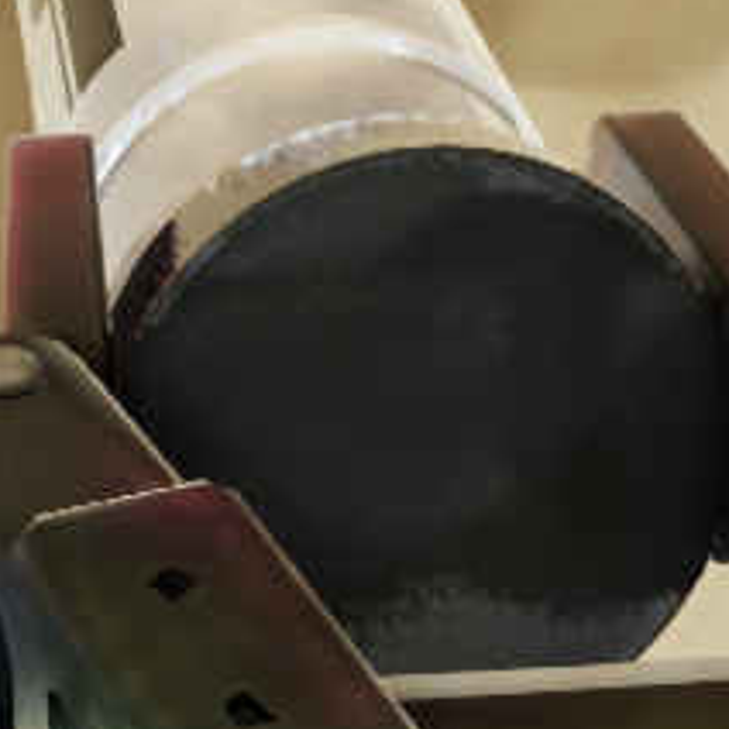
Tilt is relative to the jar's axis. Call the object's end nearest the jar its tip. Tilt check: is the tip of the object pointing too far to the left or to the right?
left
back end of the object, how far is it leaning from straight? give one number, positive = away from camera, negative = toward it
-18°
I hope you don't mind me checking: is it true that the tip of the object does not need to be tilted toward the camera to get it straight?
No
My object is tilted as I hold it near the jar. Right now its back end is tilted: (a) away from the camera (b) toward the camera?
b
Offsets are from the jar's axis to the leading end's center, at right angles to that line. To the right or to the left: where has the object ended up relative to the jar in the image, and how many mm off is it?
To the right, 1.7 mm
